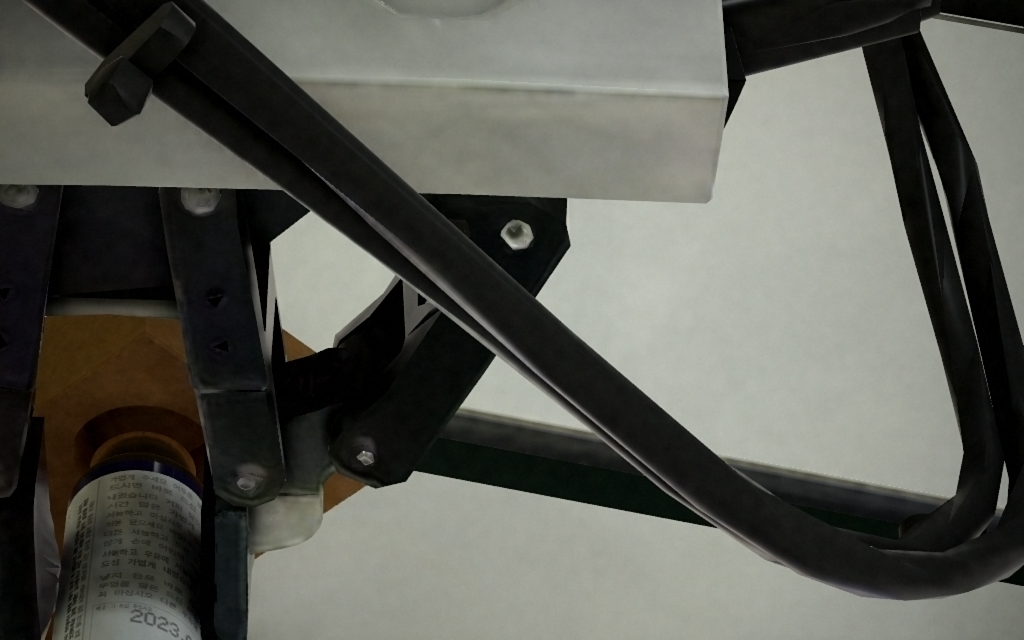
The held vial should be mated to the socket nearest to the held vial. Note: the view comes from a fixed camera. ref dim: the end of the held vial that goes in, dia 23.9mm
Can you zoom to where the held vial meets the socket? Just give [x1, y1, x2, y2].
[0, 210, 430, 640]
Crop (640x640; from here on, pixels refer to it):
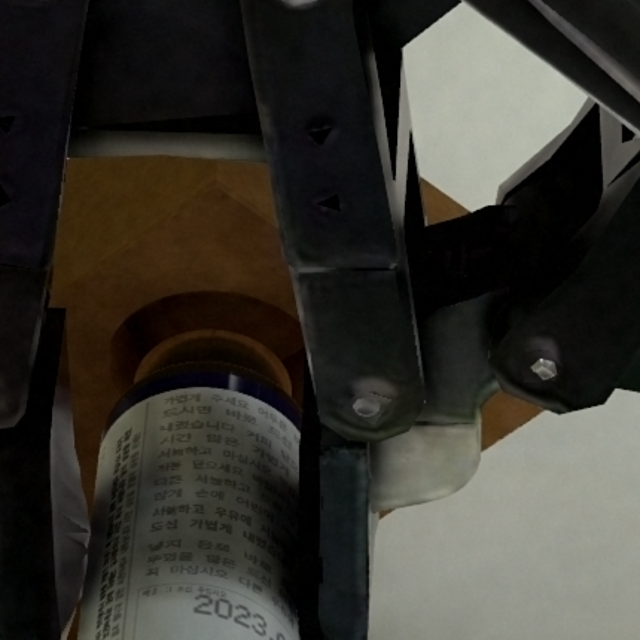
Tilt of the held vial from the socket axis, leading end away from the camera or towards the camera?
Away
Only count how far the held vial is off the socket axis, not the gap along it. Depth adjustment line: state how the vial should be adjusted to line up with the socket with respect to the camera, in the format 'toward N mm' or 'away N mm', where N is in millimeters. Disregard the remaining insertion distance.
away 0.6 mm
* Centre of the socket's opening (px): (214, 364)
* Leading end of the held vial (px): (212, 390)
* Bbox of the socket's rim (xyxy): [108, 290, 321, 436]
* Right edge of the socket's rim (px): (321, 373)
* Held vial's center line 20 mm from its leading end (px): (202, 504)
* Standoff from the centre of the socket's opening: 4.6 mm
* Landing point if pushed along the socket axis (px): (215, 361)
